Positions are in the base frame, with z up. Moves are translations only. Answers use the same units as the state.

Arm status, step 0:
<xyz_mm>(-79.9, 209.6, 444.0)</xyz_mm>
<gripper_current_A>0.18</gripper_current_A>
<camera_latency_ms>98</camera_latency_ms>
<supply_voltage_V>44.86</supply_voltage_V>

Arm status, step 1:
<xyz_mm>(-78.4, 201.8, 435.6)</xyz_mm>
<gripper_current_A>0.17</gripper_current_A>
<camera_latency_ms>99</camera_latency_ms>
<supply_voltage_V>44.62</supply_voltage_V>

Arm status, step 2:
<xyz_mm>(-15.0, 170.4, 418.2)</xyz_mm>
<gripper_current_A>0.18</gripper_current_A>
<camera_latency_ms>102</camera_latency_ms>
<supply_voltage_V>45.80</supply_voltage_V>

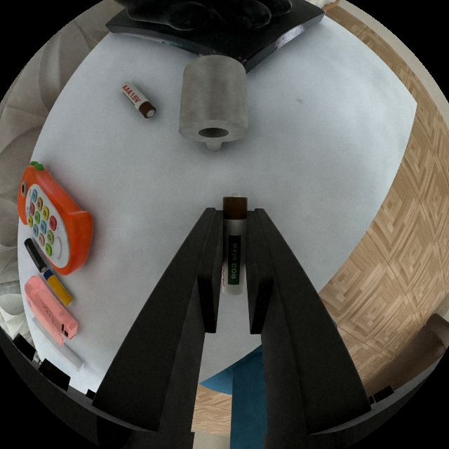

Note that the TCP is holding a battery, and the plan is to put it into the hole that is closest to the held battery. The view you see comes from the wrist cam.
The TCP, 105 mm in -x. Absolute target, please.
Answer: (-120.0, 170.4, 418.2)
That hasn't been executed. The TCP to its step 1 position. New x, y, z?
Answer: (-78.4, 201.8, 435.6)
